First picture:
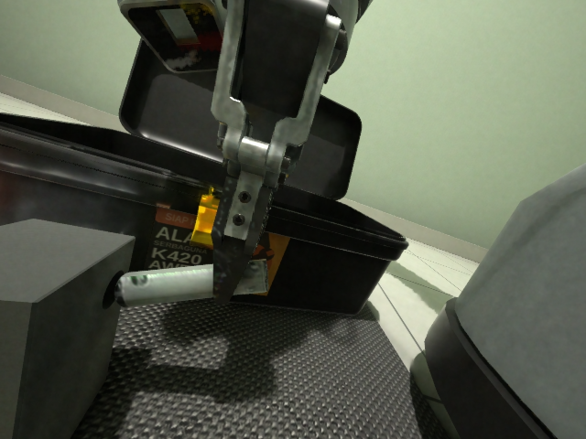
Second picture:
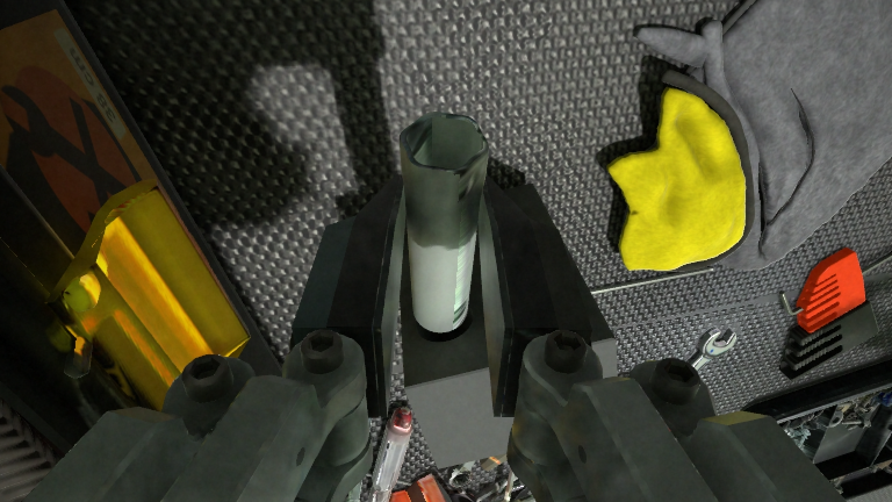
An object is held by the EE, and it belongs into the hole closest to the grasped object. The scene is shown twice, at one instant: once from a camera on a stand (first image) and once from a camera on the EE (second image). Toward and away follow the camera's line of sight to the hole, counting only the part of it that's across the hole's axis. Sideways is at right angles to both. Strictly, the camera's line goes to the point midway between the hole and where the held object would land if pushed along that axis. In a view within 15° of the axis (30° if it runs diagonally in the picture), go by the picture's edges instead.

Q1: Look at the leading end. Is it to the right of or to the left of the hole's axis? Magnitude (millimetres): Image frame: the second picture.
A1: Left, 0.2 mm

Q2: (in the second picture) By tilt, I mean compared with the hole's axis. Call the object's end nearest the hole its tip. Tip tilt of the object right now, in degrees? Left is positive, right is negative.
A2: +8°

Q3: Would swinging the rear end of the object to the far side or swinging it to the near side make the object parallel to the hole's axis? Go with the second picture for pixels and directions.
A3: Far side

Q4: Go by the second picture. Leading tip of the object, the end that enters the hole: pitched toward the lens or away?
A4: Away
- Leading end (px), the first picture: [126, 289]
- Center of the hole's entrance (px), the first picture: [114, 289]
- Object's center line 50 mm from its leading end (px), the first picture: [225, 279]
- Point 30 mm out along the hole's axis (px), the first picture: [178, 295]
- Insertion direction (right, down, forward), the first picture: [-0.91, -0.24, -0.34]
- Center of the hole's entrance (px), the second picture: [444, 319]
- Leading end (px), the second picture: [440, 309]
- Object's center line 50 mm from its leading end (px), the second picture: [442, 210]
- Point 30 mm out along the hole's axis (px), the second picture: [421, 246]
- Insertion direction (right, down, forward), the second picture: [0.22, 0.78, 0.58]
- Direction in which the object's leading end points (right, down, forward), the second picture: [-0.02, 0.56, 0.83]
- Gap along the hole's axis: 5.3 mm
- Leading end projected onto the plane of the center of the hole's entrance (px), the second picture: [444, 320]
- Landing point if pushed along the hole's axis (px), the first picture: [114, 288]
